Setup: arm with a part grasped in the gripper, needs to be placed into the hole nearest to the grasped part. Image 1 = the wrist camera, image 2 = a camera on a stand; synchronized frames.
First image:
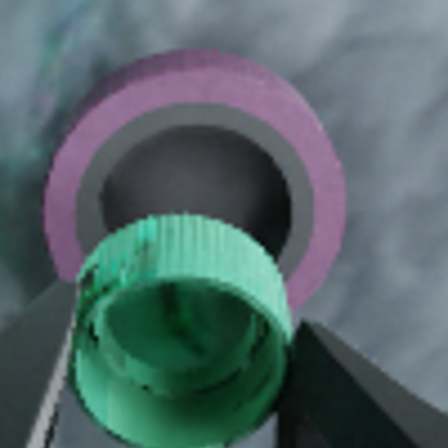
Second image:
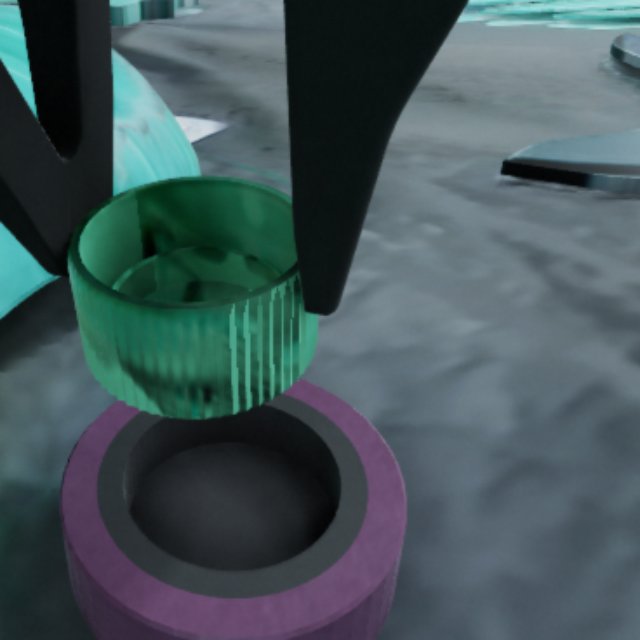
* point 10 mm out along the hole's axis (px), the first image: (198, 241)
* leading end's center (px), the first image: (178, 304)
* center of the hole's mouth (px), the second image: (231, 474)
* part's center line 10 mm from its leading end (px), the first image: (179, 342)

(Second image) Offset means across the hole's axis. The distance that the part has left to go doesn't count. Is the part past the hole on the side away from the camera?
No
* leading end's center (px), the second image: (200, 337)
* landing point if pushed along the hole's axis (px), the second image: (204, 482)

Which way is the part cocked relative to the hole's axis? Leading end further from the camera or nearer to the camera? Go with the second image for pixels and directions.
further

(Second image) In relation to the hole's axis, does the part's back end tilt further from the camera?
no
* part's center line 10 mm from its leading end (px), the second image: (196, 278)

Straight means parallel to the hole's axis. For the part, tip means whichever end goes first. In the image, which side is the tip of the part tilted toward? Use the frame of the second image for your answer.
Right
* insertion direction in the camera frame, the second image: [0.02, 0.88, 0.47]
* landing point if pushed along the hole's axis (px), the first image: (171, 228)

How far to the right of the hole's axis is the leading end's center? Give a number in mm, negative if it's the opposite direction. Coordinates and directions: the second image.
-4

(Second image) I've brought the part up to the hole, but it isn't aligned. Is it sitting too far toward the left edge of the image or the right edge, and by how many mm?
The left edge, 4 mm
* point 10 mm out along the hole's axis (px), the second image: (231, 426)
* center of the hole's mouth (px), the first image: (195, 217)

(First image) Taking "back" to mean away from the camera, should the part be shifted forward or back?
forward

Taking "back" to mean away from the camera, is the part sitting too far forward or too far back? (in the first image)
too far back
